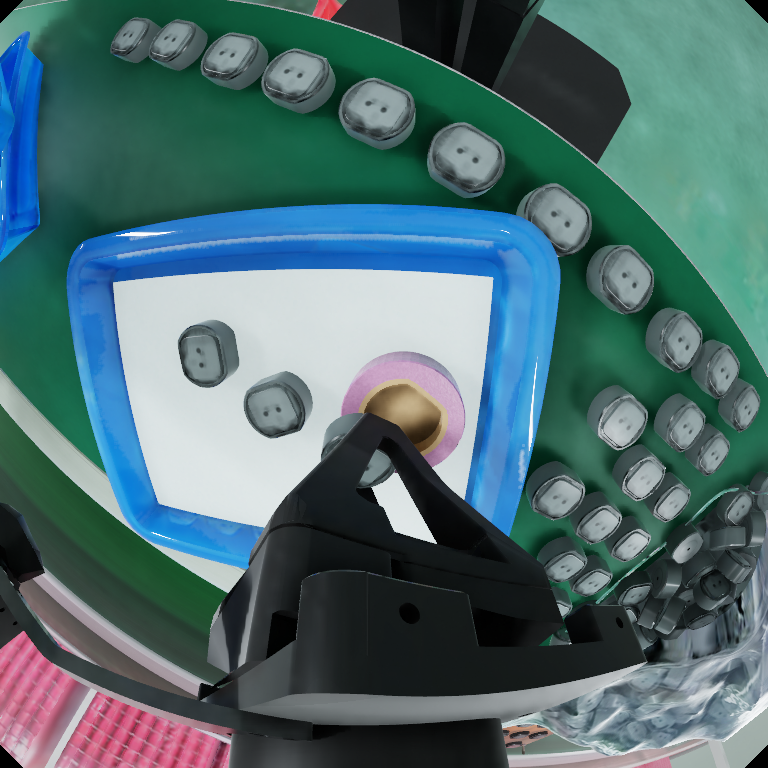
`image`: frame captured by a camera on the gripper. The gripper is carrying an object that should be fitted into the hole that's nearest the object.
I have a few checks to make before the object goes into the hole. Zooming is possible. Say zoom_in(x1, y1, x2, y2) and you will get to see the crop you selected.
zoom_in(180, 320, 450, 590)
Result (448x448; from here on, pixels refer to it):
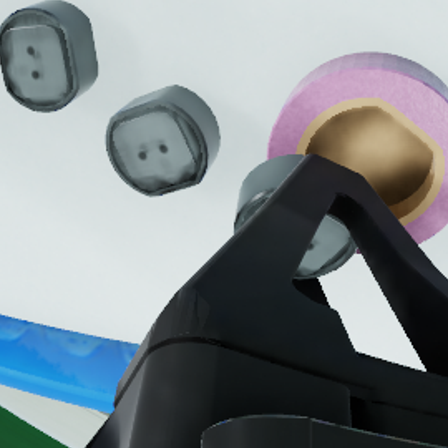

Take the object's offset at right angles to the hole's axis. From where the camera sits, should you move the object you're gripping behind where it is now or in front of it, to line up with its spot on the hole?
In front

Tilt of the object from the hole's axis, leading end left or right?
left

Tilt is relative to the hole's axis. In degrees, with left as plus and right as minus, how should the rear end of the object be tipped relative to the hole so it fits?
+8.6°

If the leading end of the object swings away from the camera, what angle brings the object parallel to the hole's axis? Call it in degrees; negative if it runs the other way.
+9.2

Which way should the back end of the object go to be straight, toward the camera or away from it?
Toward the camera, by 9.2°.

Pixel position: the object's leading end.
(298, 200)

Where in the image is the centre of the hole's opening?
(369, 168)

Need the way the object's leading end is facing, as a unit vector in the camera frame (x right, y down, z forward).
[-0.03, -0.50, 0.86]

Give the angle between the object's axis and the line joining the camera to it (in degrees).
39.3

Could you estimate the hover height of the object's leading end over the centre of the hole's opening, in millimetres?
4.1

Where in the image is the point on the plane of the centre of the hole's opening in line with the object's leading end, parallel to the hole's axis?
(300, 192)
